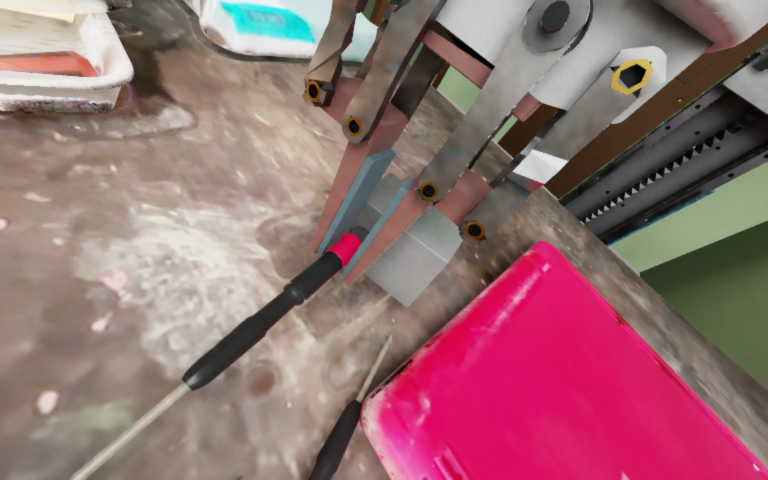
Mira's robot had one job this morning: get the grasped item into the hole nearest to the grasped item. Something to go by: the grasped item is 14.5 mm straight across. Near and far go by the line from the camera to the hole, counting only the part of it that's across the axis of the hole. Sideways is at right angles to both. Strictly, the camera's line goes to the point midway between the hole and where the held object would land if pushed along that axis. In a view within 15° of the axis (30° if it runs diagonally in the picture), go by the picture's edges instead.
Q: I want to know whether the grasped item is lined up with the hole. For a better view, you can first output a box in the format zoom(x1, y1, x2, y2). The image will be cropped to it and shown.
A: zoom(280, 190, 410, 320)
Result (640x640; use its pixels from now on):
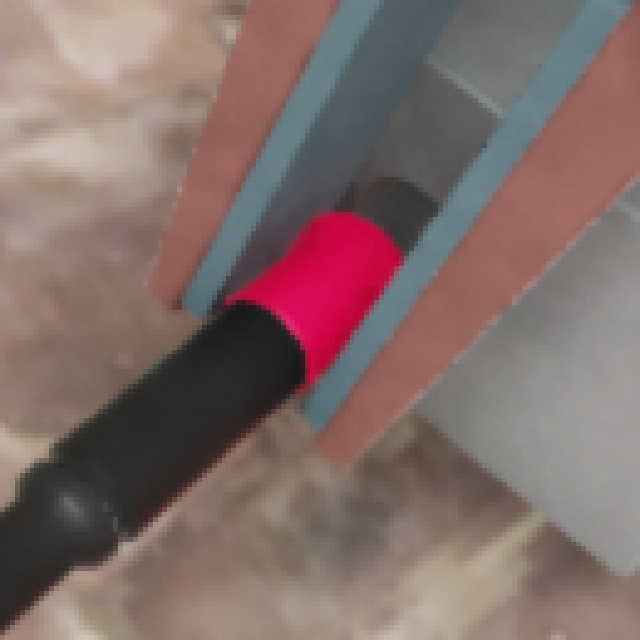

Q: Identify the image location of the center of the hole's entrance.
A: (408, 237)

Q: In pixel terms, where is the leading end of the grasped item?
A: (360, 265)

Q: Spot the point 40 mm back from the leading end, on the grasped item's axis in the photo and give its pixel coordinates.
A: (82, 502)

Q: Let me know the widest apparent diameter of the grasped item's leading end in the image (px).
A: 134 px

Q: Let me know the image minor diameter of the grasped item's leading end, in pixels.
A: 83 px

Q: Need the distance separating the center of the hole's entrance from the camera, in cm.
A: 14.5 cm

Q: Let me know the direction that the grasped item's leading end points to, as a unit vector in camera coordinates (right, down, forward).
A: [0.52, -0.50, 0.69]

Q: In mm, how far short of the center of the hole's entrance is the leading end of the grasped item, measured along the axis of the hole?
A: 9.4 mm

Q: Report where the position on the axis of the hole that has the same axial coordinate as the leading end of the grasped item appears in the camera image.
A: (358, 279)

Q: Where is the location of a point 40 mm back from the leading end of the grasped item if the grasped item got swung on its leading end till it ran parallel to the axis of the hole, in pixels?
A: (78, 501)

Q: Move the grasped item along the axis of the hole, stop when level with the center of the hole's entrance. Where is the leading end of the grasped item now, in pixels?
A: (410, 223)

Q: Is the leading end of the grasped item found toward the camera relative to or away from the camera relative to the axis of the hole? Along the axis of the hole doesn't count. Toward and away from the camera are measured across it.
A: toward

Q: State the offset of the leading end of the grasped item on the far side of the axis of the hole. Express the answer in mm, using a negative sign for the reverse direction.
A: -1.9
